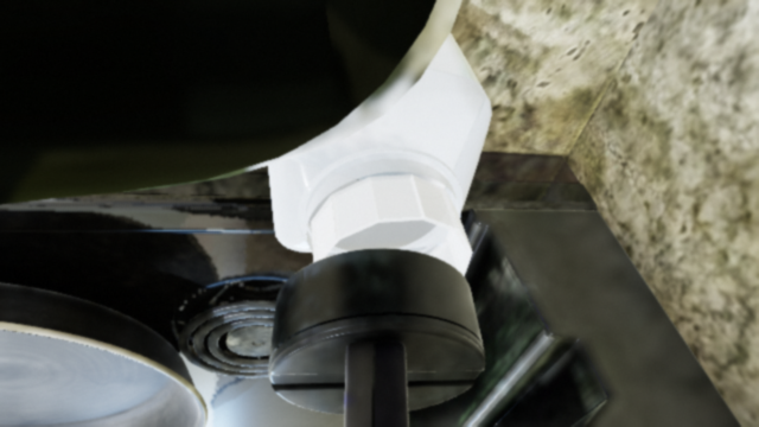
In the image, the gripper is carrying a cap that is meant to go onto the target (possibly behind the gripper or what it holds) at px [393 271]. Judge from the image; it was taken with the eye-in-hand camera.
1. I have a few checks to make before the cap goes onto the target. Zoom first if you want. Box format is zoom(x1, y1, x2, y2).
zoom(170, 87, 510, 427)
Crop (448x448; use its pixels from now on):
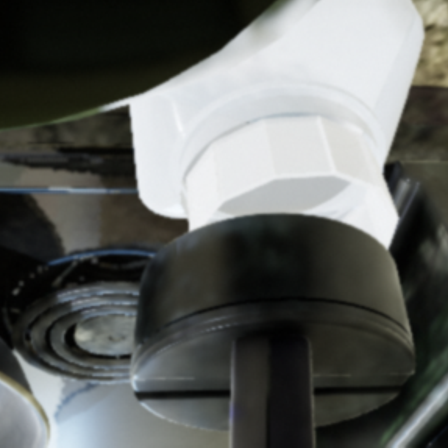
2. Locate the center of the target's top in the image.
(294, 242)
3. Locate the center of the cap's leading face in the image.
(269, 288)
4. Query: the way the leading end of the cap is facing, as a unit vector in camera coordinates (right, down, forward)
[-0.06, -0.75, 0.66]
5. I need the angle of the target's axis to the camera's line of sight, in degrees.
55
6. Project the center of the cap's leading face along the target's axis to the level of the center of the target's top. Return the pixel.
(262, 246)
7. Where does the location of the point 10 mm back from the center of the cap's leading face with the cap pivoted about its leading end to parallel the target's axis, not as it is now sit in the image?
(276, 329)
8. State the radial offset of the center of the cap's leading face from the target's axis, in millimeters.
8
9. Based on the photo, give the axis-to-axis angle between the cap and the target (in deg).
5
